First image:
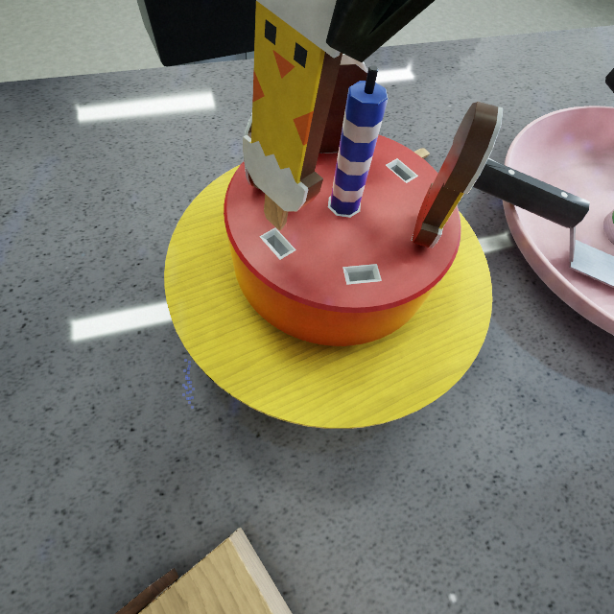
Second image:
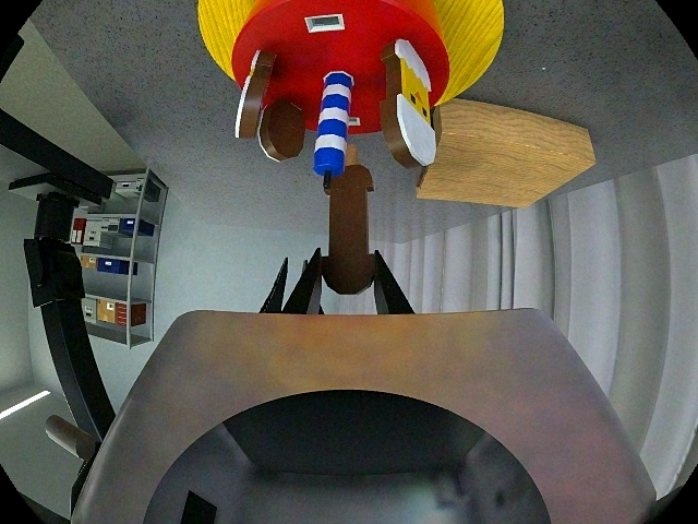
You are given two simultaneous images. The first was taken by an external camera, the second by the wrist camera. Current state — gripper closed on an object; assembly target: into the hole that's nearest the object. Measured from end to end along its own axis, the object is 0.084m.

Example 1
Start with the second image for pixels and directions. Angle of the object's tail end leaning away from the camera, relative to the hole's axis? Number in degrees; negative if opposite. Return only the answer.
-5

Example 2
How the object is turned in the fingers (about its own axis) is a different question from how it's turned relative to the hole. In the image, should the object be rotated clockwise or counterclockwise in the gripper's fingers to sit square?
clockwise

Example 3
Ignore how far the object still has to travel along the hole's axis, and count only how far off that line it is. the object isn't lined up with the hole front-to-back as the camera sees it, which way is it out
back, away from the camera

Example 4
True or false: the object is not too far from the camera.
False

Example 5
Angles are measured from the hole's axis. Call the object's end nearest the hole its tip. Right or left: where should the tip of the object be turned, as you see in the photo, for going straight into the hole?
right

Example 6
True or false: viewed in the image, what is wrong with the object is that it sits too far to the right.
True

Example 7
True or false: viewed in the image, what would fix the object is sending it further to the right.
False

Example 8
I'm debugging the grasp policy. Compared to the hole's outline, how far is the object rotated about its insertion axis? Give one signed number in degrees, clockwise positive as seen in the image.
-7°

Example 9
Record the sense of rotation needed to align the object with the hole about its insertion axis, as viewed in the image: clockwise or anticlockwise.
clockwise
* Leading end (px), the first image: (274, 223)
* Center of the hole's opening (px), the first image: (277, 243)
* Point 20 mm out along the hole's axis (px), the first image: (277, 208)
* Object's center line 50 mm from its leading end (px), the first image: (291, 90)
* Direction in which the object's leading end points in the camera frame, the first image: [-0.17, 0.44, 0.88]
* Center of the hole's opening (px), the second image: (347, 121)
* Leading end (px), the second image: (349, 144)
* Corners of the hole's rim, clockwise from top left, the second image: (337, 119), (357, 118), (358, 124), (338, 124)
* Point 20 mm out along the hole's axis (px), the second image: (345, 150)
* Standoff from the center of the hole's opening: 15.0 mm
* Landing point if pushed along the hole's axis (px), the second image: (350, 123)
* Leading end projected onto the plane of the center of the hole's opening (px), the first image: (274, 248)

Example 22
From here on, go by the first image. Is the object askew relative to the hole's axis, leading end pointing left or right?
Left

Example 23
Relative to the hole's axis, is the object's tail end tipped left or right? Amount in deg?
Right, 6 degrees
